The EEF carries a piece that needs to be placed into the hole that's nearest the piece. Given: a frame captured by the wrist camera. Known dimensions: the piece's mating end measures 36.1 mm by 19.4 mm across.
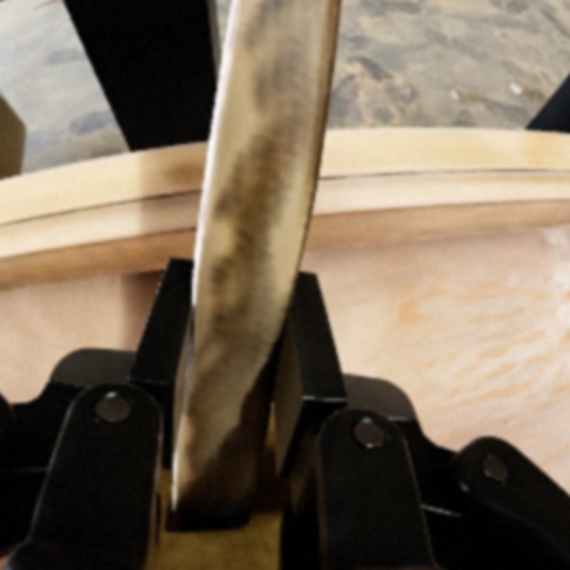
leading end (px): [209, 467]
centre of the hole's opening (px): [210, 480]
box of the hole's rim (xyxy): [162, 436, 251, 532]
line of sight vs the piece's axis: 48 degrees
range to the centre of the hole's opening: 11.7 cm
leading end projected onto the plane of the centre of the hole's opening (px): [211, 476]
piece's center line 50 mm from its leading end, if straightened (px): [175, 290]
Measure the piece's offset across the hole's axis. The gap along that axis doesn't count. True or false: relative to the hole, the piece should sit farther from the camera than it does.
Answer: False
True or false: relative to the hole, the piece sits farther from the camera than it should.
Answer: True
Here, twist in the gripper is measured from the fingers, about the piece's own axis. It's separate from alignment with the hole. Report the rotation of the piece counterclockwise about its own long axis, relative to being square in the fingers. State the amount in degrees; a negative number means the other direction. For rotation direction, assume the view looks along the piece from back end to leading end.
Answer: 4
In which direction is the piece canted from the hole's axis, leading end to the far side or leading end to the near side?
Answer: far side
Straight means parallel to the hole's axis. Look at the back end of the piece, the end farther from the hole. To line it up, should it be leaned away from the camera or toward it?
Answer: Away
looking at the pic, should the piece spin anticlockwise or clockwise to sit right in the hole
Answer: clockwise
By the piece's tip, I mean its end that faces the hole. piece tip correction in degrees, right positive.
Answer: 15
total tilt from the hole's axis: 15 degrees
